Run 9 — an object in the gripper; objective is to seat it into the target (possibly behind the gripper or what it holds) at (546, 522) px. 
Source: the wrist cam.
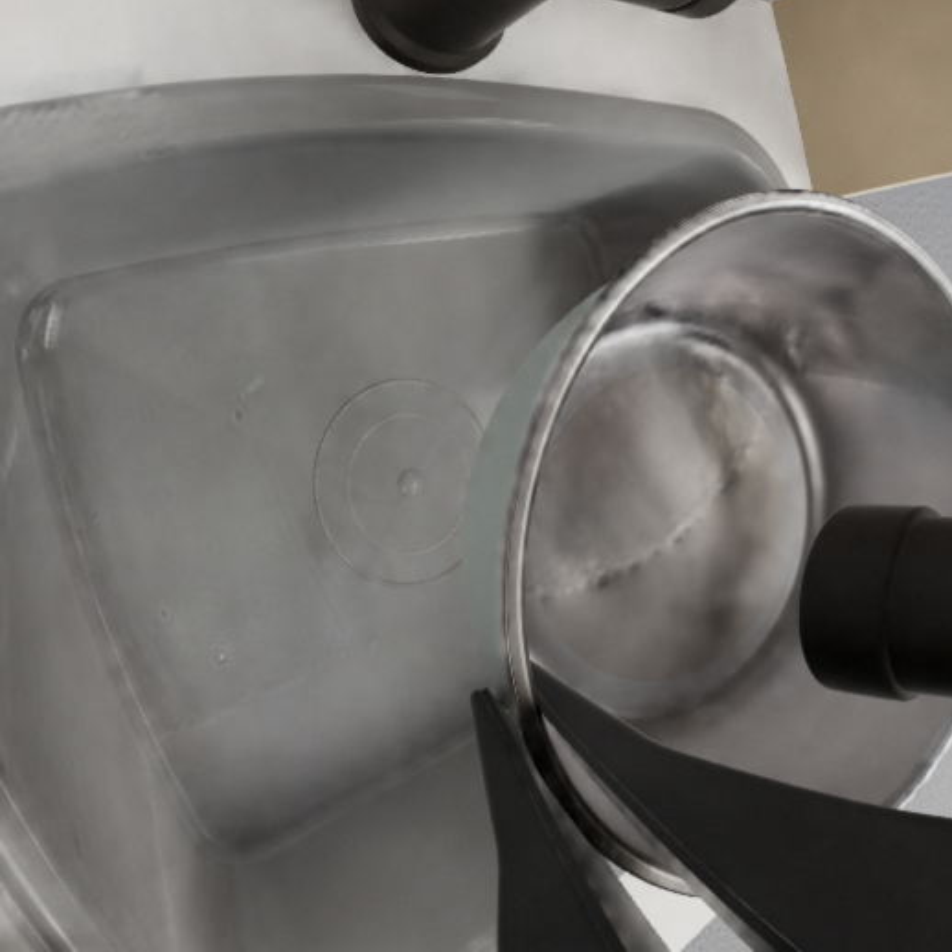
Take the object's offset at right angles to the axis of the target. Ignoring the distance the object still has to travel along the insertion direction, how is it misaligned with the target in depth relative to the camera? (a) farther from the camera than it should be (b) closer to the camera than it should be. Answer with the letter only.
a

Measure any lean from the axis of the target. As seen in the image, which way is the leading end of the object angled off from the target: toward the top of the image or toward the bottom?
top

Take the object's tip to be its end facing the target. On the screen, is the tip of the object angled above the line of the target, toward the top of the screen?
Yes

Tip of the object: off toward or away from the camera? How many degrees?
Away, 10°

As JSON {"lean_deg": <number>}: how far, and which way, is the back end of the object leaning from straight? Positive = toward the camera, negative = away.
{"lean_deg": 10}
